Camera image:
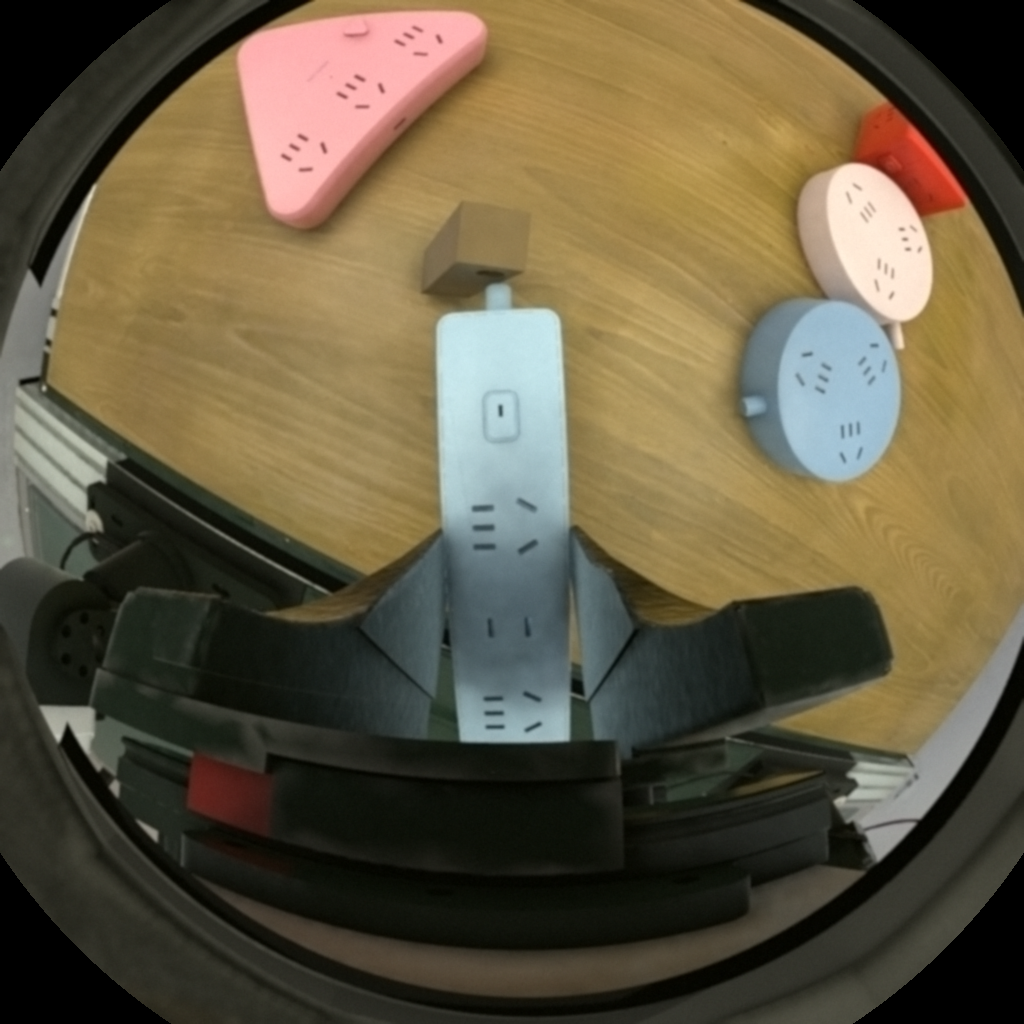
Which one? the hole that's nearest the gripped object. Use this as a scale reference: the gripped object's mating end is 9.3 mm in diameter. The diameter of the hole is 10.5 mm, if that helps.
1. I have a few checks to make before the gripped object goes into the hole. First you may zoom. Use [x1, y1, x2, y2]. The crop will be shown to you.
[440, 260, 550, 370]
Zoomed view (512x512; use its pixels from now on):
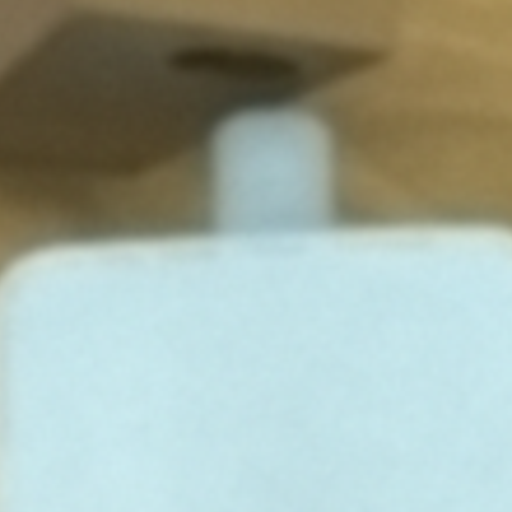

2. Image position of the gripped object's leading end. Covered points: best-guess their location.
(270,130)

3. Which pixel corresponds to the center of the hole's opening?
(233,63)

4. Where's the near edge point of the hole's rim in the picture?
(233,48)

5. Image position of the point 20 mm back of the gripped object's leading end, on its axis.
(278,354)

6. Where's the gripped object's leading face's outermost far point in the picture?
(269,153)

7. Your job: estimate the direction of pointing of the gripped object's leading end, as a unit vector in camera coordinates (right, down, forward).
[-0.04, -1.00, -0.09]

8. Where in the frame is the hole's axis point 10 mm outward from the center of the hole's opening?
(222,185)

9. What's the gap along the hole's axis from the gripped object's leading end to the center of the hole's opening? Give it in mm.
3.6 mm

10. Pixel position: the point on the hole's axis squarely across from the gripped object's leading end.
(229,107)

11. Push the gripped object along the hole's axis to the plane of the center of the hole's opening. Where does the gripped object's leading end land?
(274,89)

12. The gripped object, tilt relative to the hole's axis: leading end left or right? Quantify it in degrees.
6° left

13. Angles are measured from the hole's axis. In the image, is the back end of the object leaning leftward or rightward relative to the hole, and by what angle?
Rightward, 6°

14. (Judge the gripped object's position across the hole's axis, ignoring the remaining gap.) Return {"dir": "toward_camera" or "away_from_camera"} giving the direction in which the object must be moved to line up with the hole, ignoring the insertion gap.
{"dir": "toward_camera"}

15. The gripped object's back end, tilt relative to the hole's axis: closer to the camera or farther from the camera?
closer

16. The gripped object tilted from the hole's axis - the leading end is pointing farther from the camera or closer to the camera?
farther
